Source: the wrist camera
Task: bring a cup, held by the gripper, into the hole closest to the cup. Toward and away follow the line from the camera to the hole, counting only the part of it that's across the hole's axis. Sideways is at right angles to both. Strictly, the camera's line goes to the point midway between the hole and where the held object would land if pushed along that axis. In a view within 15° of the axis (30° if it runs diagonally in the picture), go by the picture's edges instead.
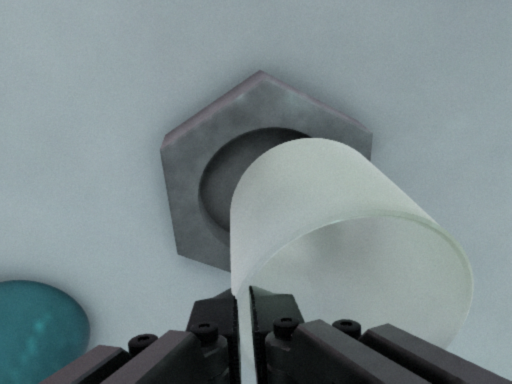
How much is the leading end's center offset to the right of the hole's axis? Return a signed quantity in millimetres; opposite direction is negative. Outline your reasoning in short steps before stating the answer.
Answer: Leading end at (305, 207), hole at (270, 197)
Gap along the axis ≈ 18.8 mm
Pushed straight in, it lands at (297, 191)
Its miss has a component of 27.4 px right
Scale that way ≈ 1.82 px/mm
Offset = 27.4 / 1.82 = 15.1 mm
Final answer: 15.1
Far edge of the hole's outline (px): (292, 251)
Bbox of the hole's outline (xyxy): [198, 127, 340, 256]
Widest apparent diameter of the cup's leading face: 148 px
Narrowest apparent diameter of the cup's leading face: 126 px
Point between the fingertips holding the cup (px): (243, 291)
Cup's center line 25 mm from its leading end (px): (316, 233)
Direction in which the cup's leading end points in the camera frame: [-0.10, -0.44, 0.89]
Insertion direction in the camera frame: [-0.10, -0.44, 0.89]
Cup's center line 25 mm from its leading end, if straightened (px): (317, 233)
